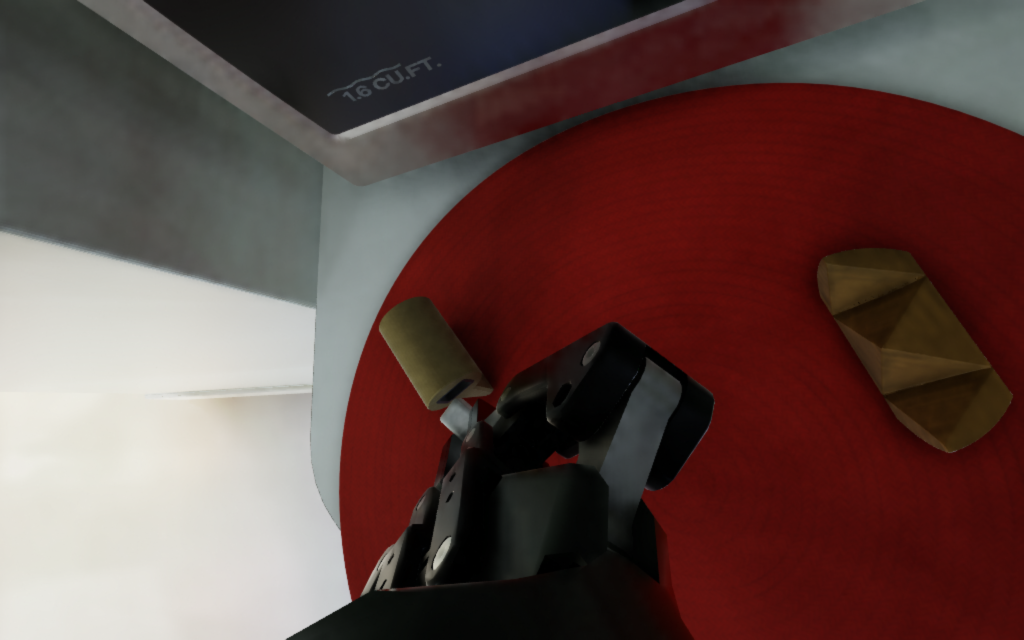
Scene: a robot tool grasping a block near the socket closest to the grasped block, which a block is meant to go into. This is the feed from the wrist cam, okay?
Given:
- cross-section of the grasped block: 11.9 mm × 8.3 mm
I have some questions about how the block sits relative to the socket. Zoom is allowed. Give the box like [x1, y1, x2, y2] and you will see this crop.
[410, 330, 520, 440]
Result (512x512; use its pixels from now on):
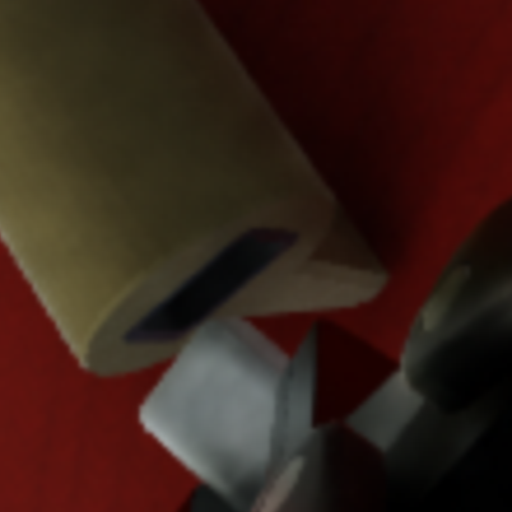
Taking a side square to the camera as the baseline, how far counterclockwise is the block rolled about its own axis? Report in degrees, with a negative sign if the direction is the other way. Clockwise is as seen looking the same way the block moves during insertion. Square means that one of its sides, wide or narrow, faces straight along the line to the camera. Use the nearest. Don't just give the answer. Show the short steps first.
Across its leading end, its midline runs from (147, 414) to (223, 311)
Square to the camera, that would run from (141, 413) to (229, 313)
So it's rolled about 17° counterclockwise
So: 17
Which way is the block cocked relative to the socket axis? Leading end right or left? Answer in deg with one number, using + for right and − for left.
-14
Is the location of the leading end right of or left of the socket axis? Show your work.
Leading end at (185, 363), socket at (212, 286)
Gap along the axis ≈ 4.6 mm
Pushed straight in, it lands at (159, 322)
Its miss has a component of 64.5 px left
Scale that way ≈ 11.04 px/mm
Offset = 64.5 / 11.04 = 5.8 mm
So: Left
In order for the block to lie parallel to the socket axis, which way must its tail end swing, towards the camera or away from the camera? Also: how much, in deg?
1 deg away
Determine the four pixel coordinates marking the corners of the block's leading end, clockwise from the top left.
(205, 312), (241, 310), (166, 411), (127, 417)
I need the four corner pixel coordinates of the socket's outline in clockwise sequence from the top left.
(134, 331), (242, 238), (288, 243), (185, 331)
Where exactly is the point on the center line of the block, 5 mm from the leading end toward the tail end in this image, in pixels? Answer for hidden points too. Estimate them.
(225, 398)
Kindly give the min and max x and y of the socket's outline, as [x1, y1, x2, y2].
[134, 238, 288, 331]
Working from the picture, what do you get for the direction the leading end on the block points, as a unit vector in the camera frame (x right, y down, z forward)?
[-0.76, -0.58, 0.30]
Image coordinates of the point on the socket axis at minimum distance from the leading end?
(239, 325)
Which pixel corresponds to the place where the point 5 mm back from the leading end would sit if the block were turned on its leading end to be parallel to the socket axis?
(214, 407)
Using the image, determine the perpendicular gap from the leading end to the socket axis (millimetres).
5.8
